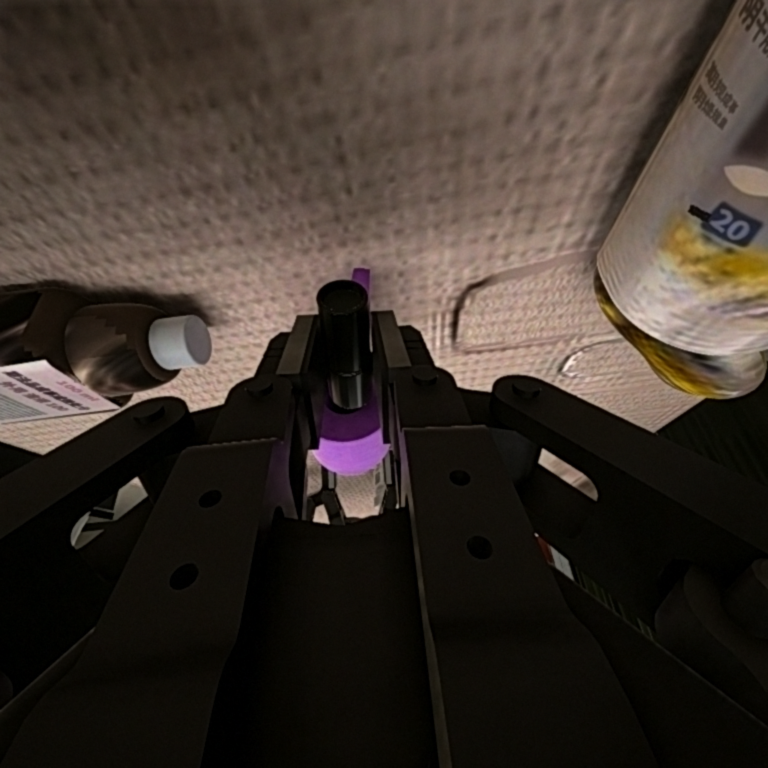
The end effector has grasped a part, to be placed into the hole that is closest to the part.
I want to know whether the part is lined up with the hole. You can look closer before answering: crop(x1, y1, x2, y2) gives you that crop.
crop(230, 260, 420, 450)
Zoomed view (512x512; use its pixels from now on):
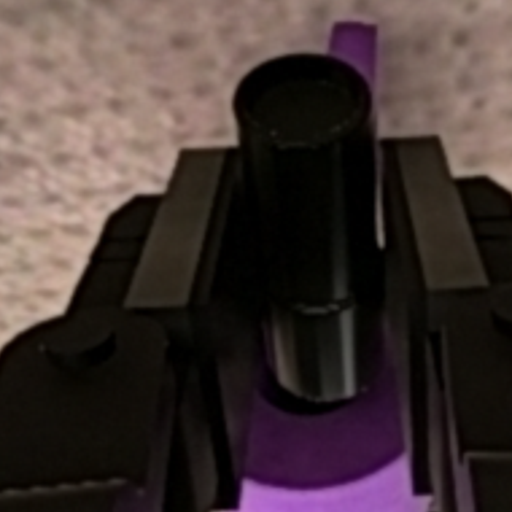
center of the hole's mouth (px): (309, 359)

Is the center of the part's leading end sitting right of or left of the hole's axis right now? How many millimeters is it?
right, 3 mm

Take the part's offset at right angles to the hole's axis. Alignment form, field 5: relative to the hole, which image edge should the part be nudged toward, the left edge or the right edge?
Left edge
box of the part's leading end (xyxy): [267, 303, 387, 402]

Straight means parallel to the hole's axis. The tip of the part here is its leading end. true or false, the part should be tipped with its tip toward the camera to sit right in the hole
false
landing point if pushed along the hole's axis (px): (328, 356)
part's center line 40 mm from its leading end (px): (304, 124)
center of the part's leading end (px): (328, 351)
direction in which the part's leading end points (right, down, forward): [-0.02, 0.58, 0.82]
